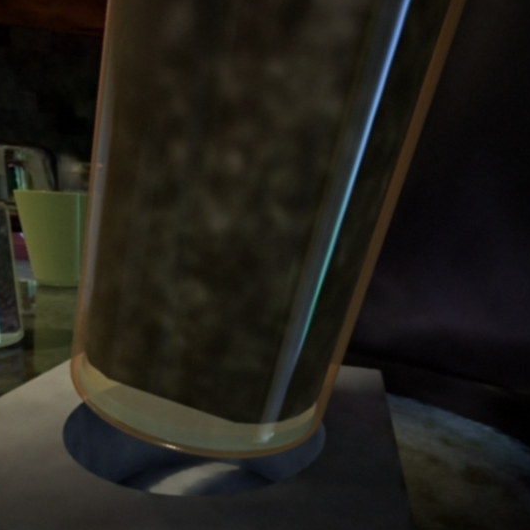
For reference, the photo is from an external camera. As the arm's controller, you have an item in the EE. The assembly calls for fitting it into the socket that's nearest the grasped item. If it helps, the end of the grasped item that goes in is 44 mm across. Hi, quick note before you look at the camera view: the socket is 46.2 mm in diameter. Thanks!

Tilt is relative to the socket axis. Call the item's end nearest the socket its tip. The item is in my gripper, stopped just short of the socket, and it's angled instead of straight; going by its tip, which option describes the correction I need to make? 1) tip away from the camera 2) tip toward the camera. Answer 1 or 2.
2

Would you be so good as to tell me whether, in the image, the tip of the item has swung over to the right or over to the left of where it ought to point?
It has swung 10.2° over to the left.
